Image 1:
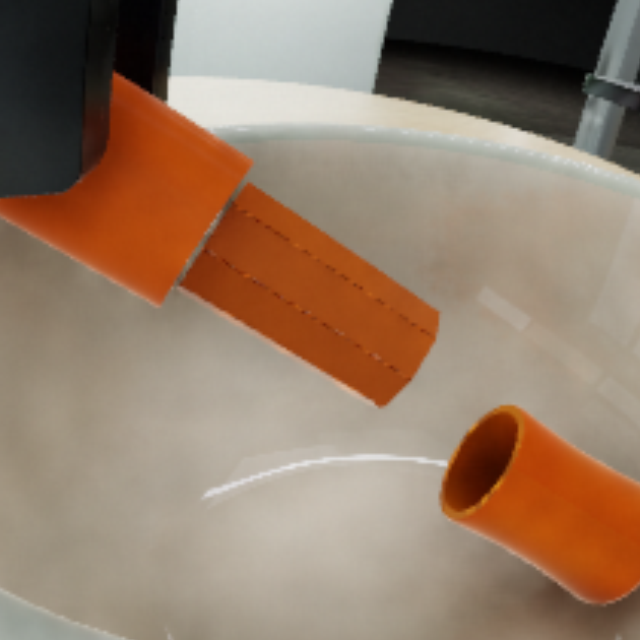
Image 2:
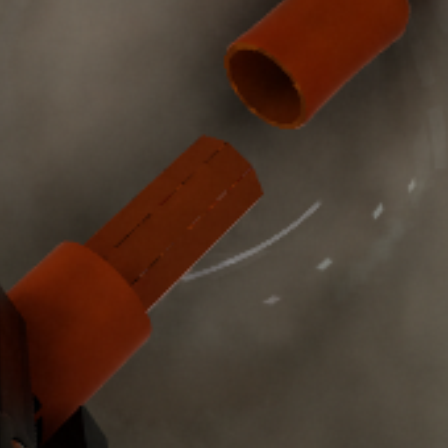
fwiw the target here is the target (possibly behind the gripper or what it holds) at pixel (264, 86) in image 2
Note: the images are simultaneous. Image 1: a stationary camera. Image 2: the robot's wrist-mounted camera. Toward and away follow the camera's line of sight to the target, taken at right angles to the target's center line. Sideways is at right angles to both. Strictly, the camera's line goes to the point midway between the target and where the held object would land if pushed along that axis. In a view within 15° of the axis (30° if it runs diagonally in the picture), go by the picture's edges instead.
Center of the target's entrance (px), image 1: [479, 460]
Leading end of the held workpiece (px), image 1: [403, 359]
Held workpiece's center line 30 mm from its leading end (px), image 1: [182, 219]
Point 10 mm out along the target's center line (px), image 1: [419, 424]
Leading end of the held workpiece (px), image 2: [228, 170]
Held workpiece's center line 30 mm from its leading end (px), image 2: [88, 305]
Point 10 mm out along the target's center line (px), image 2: [225, 123]
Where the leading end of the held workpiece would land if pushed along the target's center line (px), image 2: [302, 100]
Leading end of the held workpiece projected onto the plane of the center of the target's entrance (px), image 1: [519, 434]

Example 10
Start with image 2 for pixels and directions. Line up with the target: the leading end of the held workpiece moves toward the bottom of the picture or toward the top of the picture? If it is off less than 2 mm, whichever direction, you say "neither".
Up

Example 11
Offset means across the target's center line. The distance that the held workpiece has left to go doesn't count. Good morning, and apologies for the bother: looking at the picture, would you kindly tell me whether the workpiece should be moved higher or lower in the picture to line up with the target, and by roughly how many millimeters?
Higher, by 5.6 mm

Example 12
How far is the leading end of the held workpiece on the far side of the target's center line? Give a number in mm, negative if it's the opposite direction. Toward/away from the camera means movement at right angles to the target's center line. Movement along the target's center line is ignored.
-5.3

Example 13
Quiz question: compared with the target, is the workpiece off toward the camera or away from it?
Toward it

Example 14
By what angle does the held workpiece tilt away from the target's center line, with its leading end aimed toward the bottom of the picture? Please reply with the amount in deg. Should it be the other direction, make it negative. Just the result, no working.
0
